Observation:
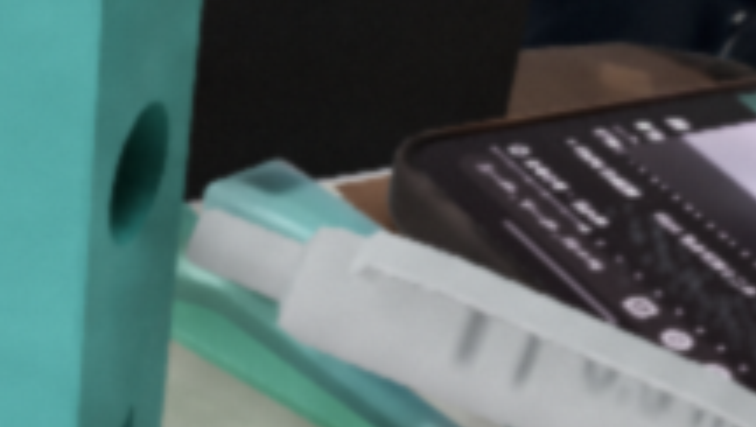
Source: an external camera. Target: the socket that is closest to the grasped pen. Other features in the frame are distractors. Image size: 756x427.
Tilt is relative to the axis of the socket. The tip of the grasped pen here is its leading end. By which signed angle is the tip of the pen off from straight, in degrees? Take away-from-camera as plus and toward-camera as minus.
-9°

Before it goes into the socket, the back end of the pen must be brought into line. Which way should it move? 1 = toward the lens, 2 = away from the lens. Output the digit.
1

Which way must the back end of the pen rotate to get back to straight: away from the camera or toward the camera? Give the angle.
Toward the camera, 9°

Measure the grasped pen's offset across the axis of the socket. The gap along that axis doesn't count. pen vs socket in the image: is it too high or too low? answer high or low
low

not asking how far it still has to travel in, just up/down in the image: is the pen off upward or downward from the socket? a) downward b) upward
a

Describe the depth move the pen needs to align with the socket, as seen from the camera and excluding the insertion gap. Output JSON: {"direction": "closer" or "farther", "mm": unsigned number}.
{"direction": "closer", "mm": 7.4}

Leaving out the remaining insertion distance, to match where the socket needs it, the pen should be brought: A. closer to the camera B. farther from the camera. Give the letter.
A

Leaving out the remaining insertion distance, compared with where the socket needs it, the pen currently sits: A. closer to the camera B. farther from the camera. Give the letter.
B

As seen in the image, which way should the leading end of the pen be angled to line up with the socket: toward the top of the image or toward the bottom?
bottom
